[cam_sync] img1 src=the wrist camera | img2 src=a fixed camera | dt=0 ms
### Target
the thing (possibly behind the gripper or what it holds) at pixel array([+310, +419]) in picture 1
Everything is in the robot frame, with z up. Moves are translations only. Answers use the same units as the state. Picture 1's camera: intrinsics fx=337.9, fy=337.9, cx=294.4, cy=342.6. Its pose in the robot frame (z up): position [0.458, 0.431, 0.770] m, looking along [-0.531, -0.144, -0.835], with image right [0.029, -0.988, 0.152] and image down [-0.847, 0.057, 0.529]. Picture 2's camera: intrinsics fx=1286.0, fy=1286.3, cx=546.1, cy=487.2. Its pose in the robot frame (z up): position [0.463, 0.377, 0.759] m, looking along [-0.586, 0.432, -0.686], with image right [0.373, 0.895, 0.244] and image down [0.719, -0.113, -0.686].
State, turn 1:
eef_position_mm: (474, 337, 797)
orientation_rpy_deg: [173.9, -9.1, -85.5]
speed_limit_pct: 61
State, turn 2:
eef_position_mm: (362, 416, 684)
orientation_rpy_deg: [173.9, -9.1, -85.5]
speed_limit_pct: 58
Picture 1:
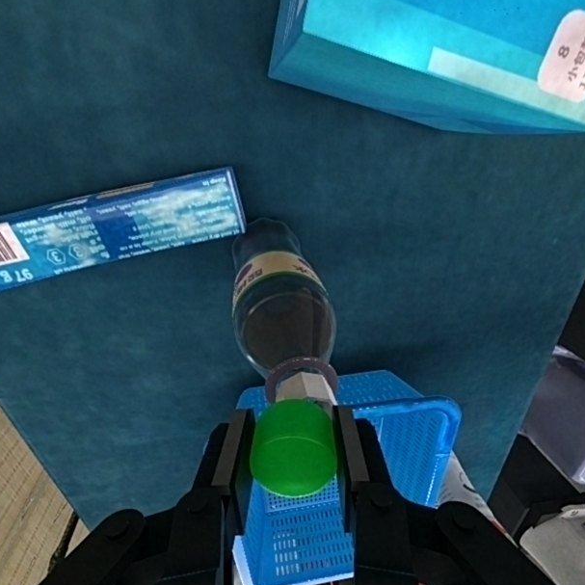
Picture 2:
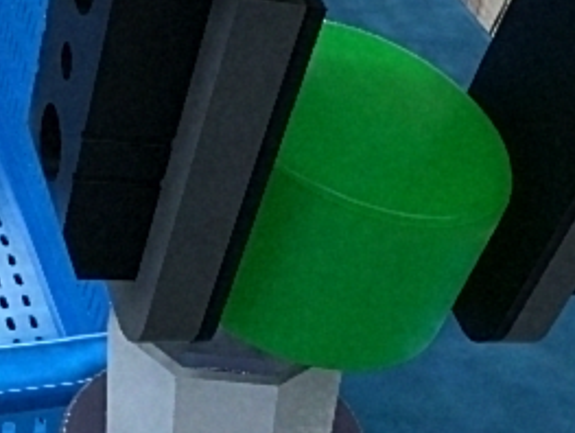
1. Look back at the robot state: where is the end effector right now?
(362, 416, 684)
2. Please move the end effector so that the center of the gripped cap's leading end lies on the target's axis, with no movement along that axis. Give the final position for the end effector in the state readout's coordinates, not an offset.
(362, 409, 684)
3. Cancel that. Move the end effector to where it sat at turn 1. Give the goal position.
(474, 337, 797)
